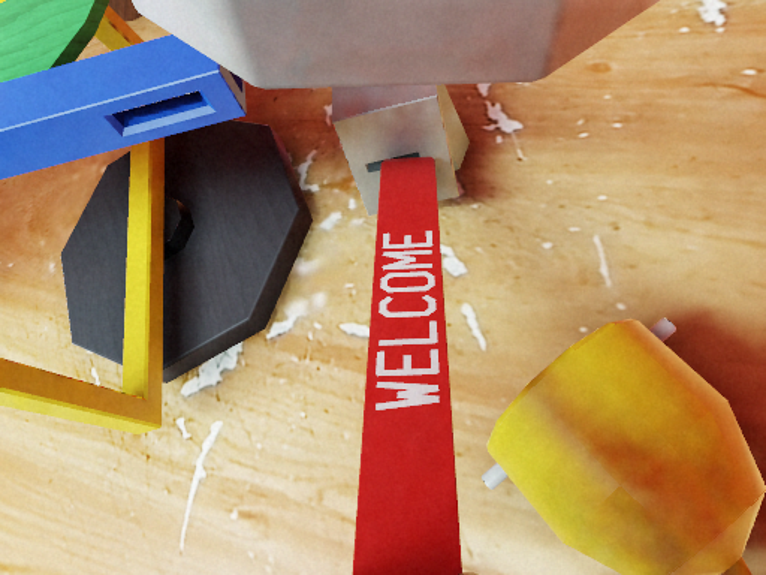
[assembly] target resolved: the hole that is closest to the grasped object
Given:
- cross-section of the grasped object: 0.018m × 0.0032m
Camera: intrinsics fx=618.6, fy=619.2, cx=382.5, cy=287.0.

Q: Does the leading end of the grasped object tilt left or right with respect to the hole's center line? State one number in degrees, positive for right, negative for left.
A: +4
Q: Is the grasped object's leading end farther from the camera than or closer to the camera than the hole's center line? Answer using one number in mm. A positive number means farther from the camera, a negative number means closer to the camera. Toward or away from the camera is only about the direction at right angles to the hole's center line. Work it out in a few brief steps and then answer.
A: Leading end at (408, 159), hole at (393, 162)
Gap along the axis ≈ 0.6 mm
Pushed straight in, it lands at (408, 158)
Its miss has a component of 2.4 px closer to the camera
Scale that way ≈ 2.28 px/mm
Offset = 2.4 / 2.28 = 1.1 mm
So: -1.1
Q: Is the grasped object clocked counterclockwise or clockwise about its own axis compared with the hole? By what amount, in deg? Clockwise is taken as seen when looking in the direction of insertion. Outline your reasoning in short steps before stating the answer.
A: Across its leading end, its midline runs from (383, 161) to (432, 157)
Matched to the hole, that would run from (384, 164) to (432, 154)
So it's rolled about 9° clockwise
So: clockwise, 9°
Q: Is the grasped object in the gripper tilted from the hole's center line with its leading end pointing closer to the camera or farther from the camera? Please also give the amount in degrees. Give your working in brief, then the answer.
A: If it were straight, the grasped object would be seen about 40° from end-on
It's seen about 28° from end-on
Its back end leans 40 - 28 = 12° closer to the camera, so its leading end points farther from the camera
So: farther, 12°
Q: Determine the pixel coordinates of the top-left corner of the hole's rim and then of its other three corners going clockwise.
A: (364, 164), (418, 151), (421, 160), (368, 173)
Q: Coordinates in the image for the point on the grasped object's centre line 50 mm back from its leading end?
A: (408, 246)
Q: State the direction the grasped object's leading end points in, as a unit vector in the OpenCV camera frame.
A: [0.03, -0.64, 0.77]
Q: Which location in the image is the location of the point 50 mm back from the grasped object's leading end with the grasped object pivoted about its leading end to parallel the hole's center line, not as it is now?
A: (421, 271)
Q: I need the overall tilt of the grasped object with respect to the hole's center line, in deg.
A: 13°
